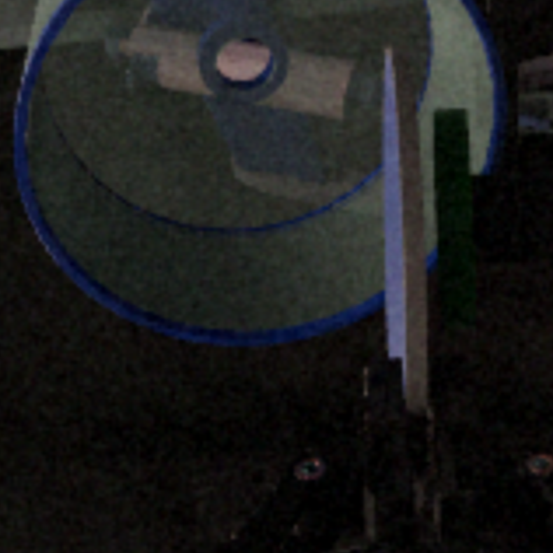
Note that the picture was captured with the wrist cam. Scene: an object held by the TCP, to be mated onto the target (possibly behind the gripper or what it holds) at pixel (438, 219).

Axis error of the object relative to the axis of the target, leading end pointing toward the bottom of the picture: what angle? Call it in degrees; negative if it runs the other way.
1

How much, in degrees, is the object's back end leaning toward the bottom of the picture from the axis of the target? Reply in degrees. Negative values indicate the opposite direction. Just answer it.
-1

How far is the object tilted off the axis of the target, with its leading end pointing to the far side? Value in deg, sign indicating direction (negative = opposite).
7

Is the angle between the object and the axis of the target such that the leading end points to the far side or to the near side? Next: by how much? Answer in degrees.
7° to the far side

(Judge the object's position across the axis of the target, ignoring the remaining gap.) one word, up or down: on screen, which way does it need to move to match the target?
up

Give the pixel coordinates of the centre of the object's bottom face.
[408, 273]

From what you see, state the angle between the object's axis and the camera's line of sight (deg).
87

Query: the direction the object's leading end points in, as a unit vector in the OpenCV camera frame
[1.00, -0.03, 0.01]

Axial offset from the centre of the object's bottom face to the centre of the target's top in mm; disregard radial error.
8 mm

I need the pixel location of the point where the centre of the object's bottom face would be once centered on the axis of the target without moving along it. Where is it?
[406, 221]

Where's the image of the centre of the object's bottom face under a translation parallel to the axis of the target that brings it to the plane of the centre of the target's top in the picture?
[440, 272]
